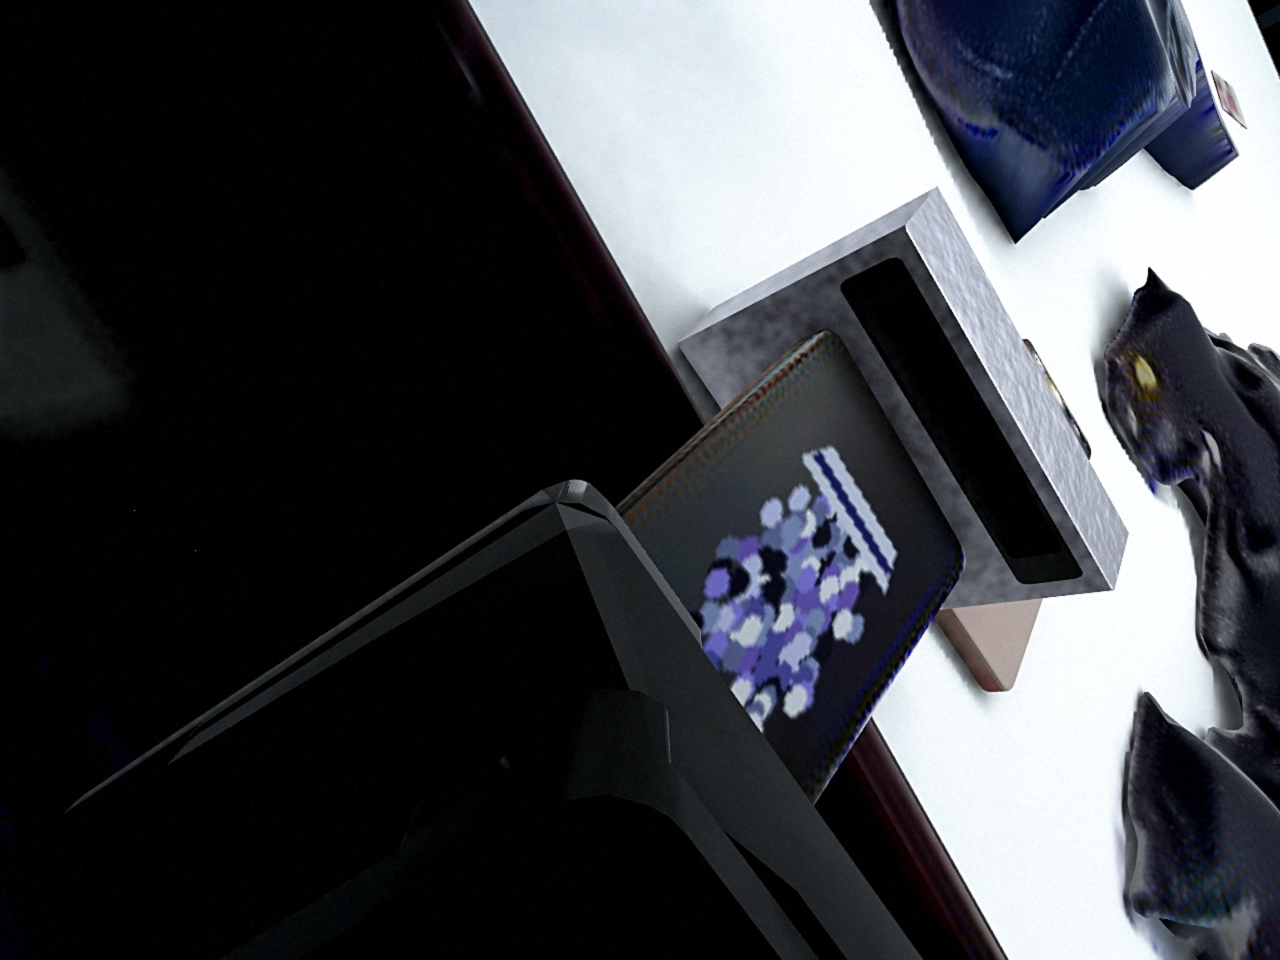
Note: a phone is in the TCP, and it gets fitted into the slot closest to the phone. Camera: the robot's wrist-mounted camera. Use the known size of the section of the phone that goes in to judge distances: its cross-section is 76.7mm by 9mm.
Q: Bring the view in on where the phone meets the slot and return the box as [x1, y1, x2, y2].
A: [660, 170, 1280, 790]
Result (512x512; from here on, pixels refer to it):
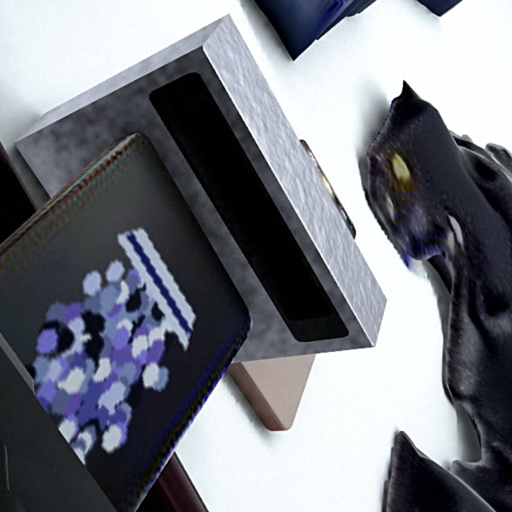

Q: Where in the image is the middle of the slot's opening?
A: (251, 218)

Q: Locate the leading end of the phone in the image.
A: (191, 229)

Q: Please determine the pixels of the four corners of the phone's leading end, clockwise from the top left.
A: (125, 138), (146, 129), (255, 317), (232, 320)

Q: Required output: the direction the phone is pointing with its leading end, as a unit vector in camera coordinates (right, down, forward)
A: [0.62, -0.56, 0.56]

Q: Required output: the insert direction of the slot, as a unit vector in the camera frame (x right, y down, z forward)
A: [0.53, -0.59, 0.62]

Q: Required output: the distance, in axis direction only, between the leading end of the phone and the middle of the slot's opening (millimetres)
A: 7 mm

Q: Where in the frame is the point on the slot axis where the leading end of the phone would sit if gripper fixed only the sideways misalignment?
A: (245, 231)

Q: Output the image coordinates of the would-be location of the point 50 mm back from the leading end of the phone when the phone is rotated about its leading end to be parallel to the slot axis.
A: (130, 331)

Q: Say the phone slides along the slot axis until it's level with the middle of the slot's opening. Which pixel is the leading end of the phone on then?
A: (198, 217)

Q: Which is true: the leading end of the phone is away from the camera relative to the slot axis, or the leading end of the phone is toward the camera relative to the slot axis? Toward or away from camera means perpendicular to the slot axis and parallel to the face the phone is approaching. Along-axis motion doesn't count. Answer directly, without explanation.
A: away

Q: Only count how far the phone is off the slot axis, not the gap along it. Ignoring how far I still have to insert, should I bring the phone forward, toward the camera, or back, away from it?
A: I should bring it forward.

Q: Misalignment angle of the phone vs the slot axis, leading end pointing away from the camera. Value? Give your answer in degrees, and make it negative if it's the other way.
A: -2.1

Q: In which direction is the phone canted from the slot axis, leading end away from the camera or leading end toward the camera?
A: toward

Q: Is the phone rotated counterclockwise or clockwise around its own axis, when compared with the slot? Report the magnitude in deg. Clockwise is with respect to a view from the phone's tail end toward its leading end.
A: counterclockwise, 0.6 degrees

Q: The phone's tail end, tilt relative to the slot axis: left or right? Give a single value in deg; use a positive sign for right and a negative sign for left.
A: -6.1

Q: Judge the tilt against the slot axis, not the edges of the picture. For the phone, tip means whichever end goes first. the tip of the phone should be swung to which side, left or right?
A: left

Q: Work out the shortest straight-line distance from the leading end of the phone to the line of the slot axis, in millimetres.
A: 17 mm
